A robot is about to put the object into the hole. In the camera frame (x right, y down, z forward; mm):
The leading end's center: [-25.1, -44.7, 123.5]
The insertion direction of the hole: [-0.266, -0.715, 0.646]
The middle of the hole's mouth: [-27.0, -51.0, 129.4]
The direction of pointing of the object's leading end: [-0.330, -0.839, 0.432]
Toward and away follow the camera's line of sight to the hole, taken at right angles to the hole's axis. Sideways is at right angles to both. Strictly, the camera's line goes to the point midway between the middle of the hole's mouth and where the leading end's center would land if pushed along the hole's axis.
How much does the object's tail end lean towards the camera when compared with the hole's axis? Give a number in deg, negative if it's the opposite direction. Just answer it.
-14
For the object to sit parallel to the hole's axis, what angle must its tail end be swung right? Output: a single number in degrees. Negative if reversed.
-3
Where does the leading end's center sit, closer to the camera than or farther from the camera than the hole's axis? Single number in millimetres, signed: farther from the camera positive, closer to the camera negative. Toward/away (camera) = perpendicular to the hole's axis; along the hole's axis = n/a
-0.2
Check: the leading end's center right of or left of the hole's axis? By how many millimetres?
0.4 mm left
